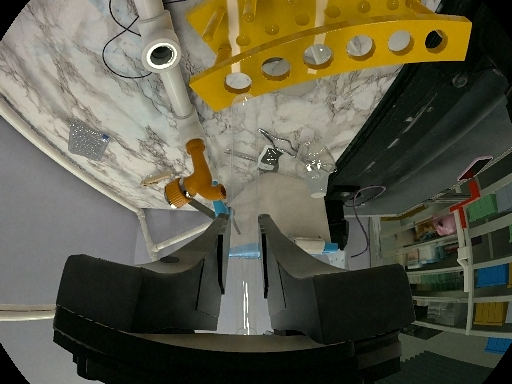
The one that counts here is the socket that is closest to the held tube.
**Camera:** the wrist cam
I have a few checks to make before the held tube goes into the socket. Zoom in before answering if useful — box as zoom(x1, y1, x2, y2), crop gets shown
zoom(170, 40, 320, 190)
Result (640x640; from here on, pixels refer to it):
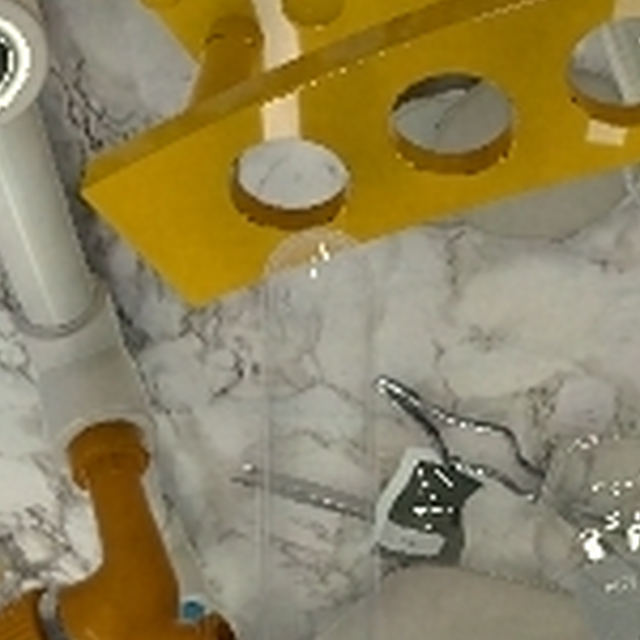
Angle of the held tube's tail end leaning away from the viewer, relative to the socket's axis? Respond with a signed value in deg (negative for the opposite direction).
25
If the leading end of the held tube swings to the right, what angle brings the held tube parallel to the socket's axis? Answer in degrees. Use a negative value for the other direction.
3
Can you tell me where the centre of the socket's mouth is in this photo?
(289, 187)
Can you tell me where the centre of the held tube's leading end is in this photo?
(321, 233)
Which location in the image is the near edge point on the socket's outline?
(293, 139)
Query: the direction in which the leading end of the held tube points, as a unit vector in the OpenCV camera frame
[0.00, -1.00, -0.07]
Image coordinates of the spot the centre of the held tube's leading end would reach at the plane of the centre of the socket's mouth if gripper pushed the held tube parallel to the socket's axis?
(324, 190)
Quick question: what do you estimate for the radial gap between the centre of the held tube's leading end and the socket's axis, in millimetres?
6.3
